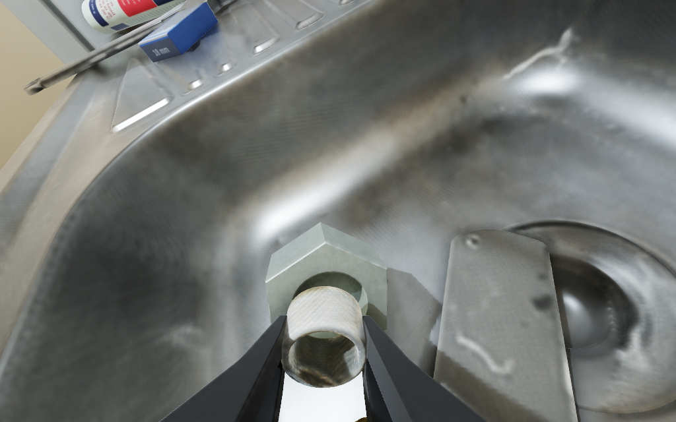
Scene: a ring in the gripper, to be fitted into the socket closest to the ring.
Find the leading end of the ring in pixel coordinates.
x=324, y=315

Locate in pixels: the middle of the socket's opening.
x=329, y=307

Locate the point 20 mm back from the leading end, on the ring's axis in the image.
x=323, y=359

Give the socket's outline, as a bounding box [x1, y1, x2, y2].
[290, 271, 367, 340]

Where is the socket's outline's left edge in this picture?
x=291, y=314

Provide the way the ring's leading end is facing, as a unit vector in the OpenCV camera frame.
[-0.03, -0.39, 0.92]

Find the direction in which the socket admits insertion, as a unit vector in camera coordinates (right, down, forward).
[-0.13, -0.24, 0.96]

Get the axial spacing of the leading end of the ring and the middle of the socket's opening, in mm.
5.0 mm

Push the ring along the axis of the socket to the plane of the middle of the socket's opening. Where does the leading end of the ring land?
x=323, y=308

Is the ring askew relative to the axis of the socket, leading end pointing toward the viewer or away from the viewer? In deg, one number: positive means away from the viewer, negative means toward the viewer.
-9

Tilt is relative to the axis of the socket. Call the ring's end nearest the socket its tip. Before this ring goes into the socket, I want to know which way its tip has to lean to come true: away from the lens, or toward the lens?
Away from the lens

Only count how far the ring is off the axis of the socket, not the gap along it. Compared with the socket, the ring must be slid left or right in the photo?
Right

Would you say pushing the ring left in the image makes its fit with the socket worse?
Yes

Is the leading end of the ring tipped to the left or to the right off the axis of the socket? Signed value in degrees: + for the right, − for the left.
7
